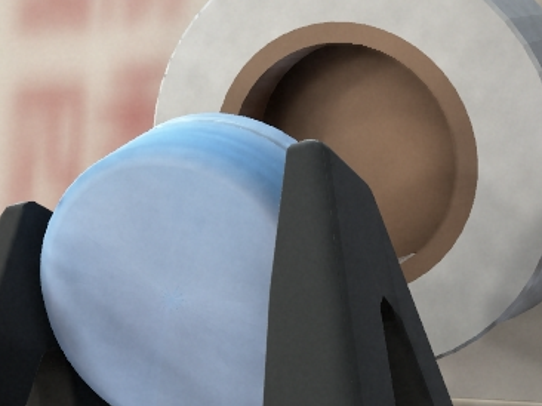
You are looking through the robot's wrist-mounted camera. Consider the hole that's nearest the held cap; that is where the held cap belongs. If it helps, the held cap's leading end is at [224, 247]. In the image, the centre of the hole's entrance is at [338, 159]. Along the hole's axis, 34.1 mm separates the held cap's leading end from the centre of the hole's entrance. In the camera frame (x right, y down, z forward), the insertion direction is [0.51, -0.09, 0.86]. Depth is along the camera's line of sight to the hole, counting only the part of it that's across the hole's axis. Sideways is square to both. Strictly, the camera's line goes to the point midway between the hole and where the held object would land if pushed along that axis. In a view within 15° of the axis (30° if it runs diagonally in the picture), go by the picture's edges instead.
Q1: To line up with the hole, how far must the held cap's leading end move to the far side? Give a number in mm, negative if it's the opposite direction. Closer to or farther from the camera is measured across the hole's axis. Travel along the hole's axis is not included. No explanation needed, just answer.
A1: -2.5
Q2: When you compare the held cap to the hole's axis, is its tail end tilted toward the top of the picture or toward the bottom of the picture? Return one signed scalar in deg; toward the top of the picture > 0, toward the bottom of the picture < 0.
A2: -9
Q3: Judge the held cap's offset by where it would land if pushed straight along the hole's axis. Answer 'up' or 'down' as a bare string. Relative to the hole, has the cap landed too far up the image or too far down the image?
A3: down
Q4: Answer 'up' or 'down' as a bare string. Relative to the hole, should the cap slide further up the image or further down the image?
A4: up
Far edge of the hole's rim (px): [242, 201]
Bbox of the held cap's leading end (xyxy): [99, 111, 363, 378]
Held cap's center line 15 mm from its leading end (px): [173, 296]
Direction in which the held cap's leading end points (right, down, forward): [0.41, -0.20, 0.89]
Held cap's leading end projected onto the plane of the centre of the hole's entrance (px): [335, 197]
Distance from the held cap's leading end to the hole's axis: 5.1 mm
